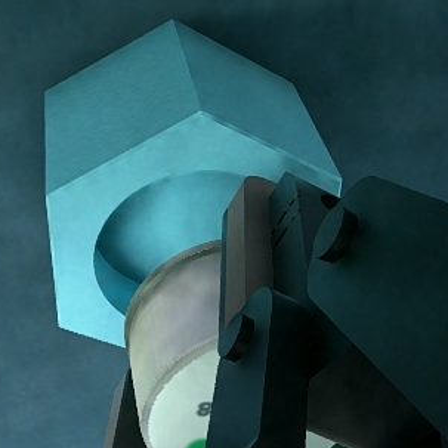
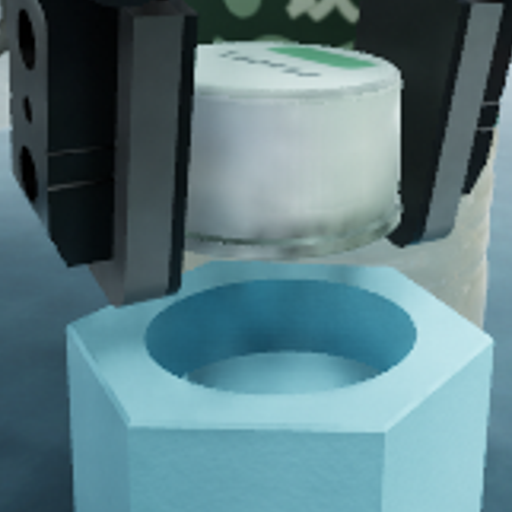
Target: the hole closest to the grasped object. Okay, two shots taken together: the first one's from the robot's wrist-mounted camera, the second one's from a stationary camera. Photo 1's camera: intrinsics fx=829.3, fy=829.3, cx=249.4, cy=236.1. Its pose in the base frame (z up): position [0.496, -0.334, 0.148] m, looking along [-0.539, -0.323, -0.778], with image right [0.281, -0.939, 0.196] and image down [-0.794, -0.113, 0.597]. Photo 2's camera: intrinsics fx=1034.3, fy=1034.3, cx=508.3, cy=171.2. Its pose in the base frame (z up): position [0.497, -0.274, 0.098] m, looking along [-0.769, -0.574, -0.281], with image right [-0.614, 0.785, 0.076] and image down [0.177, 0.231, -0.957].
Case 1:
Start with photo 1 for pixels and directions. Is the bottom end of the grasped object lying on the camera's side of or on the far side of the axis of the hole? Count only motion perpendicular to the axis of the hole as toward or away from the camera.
far side
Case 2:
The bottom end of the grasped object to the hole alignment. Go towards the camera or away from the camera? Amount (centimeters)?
towards, 0.2 cm
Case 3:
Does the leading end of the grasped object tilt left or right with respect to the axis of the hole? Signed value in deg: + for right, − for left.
0
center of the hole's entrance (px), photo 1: (197, 257)
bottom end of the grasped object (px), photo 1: (229, 320)
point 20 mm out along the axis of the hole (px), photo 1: (216, 336)
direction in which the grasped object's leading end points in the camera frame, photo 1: [-0.20, -0.59, 0.78]
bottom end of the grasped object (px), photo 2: (272, 213)
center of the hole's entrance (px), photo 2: (284, 330)
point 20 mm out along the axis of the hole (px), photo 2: (286, 188)
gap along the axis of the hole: 1.6 cm
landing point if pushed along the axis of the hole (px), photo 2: (271, 322)
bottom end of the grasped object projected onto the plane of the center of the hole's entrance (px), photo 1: (213, 259)
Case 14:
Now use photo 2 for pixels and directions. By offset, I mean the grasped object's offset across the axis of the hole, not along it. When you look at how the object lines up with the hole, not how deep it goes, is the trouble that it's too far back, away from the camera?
Yes
